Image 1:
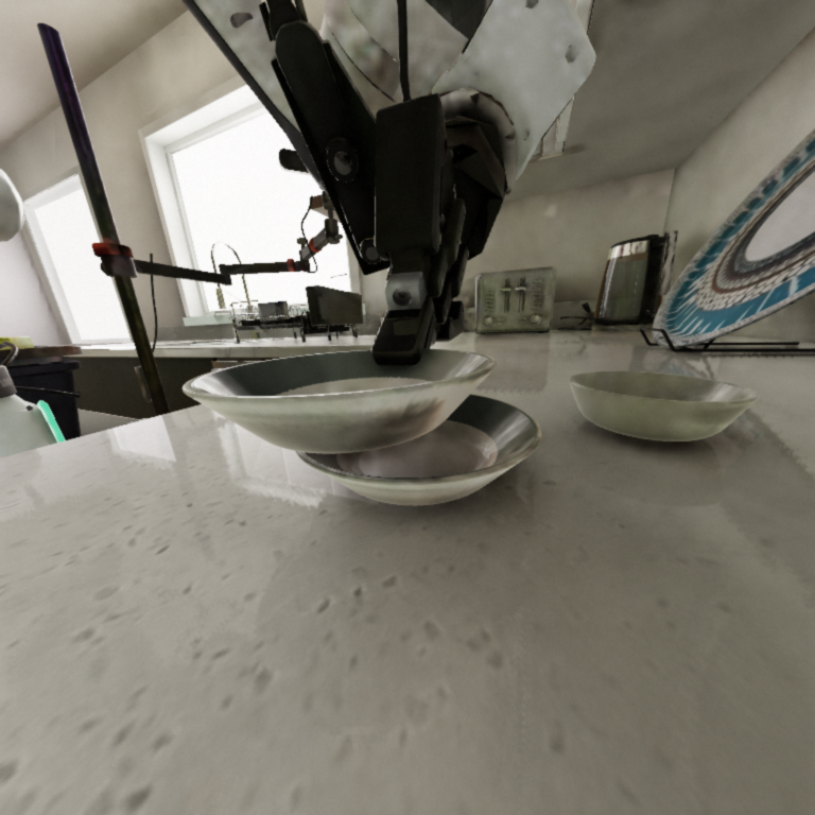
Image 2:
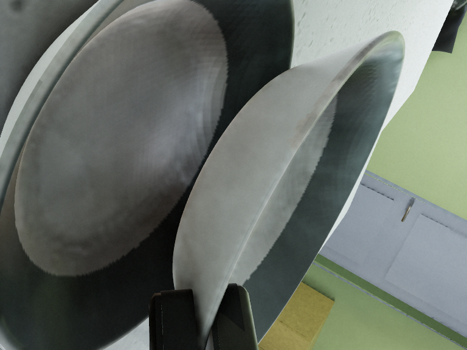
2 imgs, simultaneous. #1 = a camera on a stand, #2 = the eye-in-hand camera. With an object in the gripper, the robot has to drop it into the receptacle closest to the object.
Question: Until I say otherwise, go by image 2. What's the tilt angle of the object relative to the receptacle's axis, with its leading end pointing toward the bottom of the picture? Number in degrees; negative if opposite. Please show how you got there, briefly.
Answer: Leading end at (241, 179)
20 mm back along its center line: (312, 218)
If it were straight, that would be at (312, 218)
The difference has a component of 0.3 px toward the bottom of the picture
At about 4.28 px/mm, that's 0.3 / 4.28 = 0.1 mm
Its back end leans asin(0.1 / 20) = 0° that way
Final answer: 0
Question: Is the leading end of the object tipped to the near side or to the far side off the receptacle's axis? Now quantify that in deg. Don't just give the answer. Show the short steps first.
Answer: If it were straight, the object would be seen about 71° from end-on
It's seen about 72° from end-on
Its back end leans 72 - 71 = 1° to the far side, so its leading end points to the near side
Final answer: Near side, 1 deg
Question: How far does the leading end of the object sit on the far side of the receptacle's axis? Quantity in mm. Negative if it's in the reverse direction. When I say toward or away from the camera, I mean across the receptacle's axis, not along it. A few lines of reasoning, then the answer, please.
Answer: Image 2: leading end at (241, 179), receptacle at (182, 167)
Image 1: leading end at (360, 420), receptacle at (415, 419)
Let g be the gap along the axis, d the offset away from image 2's camera, and s the offset downward in image 2
s ≈ -4.1 mm
In image 2 it looks 14.2 mm out along the axis: 0.9 g + 0.43 d + 0.01 s = 14.2
In image 1 it looks -19.2 mm across the axis (right is positive): -0.92 d - 0.4 s = -19.2
Solving: g = 5.0 mm, d = 22.7 mm
Final answer: 22.7
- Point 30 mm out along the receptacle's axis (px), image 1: (412, 340)
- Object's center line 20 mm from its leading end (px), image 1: (353, 362)
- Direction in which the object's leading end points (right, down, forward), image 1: [0.05, 0.96, 0.29]
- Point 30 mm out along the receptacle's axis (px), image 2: (310, 239)
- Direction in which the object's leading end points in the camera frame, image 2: [-0.83, -0.45, 0.34]
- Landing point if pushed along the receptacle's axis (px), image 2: (225, 170)
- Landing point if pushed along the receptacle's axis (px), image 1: (361, 433)
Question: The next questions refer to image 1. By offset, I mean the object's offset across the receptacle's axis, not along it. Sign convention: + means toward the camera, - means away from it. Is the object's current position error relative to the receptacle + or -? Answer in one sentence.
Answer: The error is +.
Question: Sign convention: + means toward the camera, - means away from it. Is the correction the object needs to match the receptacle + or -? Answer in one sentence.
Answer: The correction is -.
